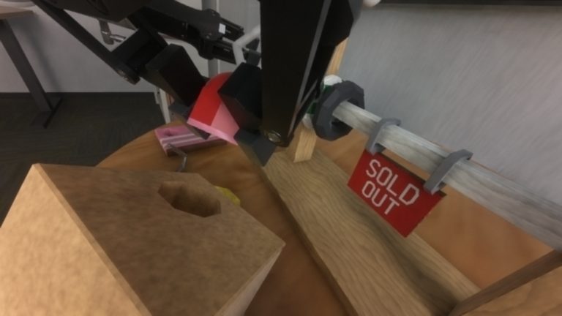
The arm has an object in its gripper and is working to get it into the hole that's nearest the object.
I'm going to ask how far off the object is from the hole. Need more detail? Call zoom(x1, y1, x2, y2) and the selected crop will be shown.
zoom(70, 10, 310, 250)
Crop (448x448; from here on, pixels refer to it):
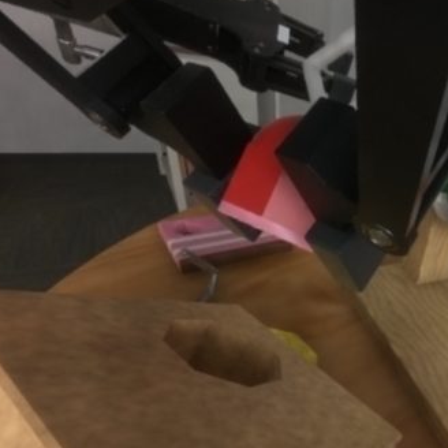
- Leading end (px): (277, 236)
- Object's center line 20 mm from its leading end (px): (319, 144)
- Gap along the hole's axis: 0.0252 m
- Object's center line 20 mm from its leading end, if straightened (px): (327, 146)
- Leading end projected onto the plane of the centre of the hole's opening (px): (215, 346)
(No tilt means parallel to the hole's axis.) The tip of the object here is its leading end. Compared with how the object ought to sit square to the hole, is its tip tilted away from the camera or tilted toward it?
Toward it
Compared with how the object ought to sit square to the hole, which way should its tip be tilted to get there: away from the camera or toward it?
Away from the camera
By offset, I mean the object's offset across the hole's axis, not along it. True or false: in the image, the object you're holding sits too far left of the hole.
True
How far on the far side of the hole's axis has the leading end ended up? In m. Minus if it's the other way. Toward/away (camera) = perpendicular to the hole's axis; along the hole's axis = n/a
-0.0009
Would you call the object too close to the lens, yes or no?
Yes
